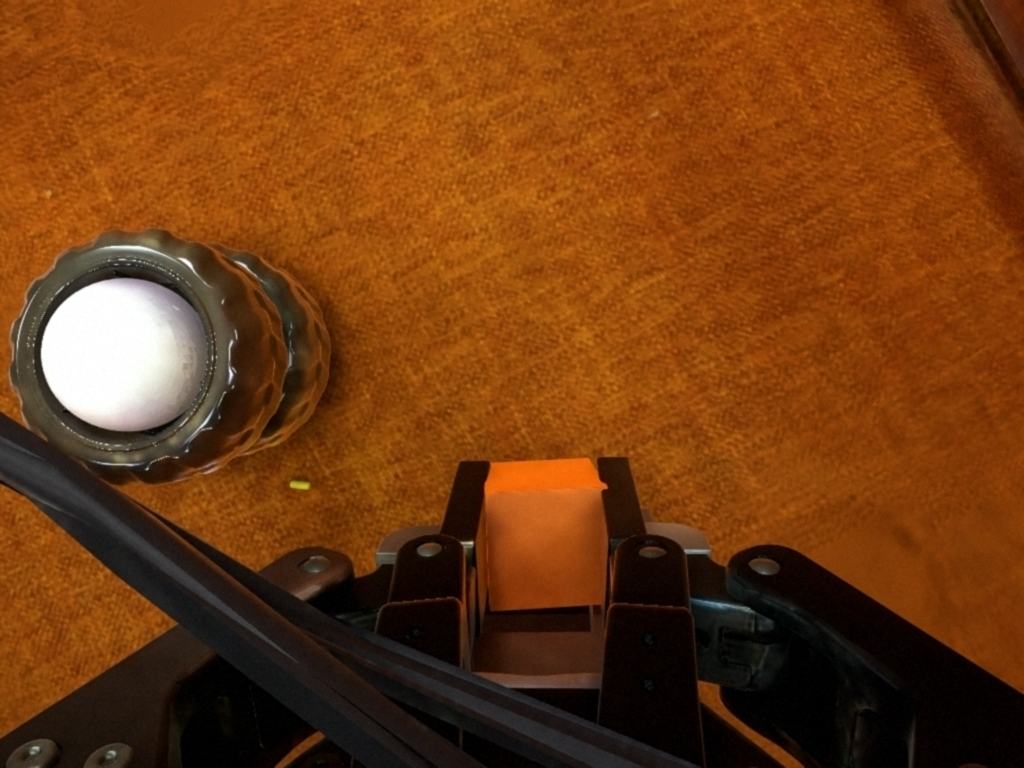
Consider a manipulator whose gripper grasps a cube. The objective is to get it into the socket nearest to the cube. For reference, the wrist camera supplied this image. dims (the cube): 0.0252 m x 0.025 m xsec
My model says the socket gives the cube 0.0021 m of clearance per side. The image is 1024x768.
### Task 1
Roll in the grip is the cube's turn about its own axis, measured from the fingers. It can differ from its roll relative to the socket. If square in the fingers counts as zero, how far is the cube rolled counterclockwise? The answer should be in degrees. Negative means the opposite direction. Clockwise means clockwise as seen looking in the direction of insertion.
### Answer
7
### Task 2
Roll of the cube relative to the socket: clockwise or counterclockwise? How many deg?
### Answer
Counterclockwise, 7°
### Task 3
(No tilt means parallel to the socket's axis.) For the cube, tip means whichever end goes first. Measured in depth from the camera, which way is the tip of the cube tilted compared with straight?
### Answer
Toward the camera
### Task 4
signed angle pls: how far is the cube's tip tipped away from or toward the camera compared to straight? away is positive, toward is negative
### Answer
-9°
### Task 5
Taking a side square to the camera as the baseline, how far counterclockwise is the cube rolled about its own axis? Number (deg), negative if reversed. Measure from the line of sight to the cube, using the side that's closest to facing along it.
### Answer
5
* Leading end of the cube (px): (544, 584)
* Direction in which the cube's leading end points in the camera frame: [0.04, 0.99, 0.14]
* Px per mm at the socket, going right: 4.5
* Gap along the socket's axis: 2.1 mm
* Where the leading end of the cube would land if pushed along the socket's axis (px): (544, 593)
